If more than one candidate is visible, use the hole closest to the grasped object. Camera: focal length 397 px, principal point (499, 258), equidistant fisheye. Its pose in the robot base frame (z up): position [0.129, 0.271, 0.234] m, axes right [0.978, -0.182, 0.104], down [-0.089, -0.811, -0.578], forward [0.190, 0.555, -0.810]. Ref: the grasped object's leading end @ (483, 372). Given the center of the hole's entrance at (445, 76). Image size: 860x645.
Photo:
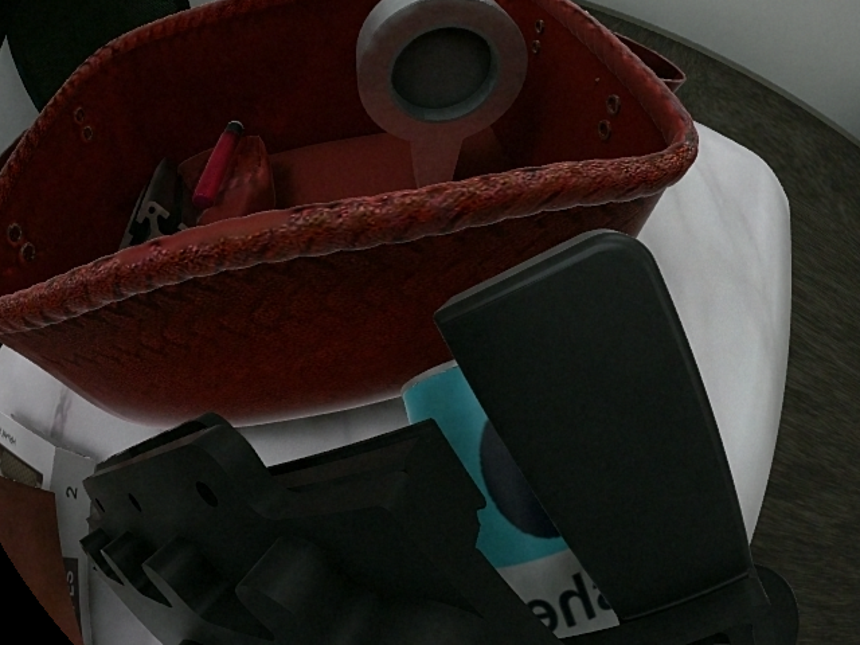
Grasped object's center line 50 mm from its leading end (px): (525, 500)
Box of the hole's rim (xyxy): [391, 27, 497, 120]
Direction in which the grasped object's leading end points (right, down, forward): [-0.30, -0.84, 0.45]
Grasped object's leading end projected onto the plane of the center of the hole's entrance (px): (409, 112)
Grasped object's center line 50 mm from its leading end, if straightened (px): (526, 501)

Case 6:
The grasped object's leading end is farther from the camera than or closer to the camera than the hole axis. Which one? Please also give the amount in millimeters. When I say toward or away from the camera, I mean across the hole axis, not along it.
Farther, 17 mm

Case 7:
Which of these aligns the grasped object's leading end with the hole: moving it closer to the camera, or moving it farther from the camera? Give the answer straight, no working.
Closer

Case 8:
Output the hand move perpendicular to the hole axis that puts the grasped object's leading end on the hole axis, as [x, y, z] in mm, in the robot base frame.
[22.4, 2.8, 23.3]

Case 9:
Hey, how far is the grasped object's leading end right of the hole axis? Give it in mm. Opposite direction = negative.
-28

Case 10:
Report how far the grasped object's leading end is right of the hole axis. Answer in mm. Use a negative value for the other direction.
-28

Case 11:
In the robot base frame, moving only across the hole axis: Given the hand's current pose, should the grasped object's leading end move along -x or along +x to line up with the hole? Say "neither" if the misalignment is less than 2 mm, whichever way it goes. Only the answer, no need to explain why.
+x

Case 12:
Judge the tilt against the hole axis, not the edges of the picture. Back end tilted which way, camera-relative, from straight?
Away from the camera.

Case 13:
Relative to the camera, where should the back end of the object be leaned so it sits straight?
Toward the camera

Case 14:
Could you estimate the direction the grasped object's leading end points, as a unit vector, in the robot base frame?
[-0.14, 0.99, 0.09]

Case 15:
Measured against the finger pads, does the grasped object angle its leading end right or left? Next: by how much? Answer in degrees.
Right, 1°
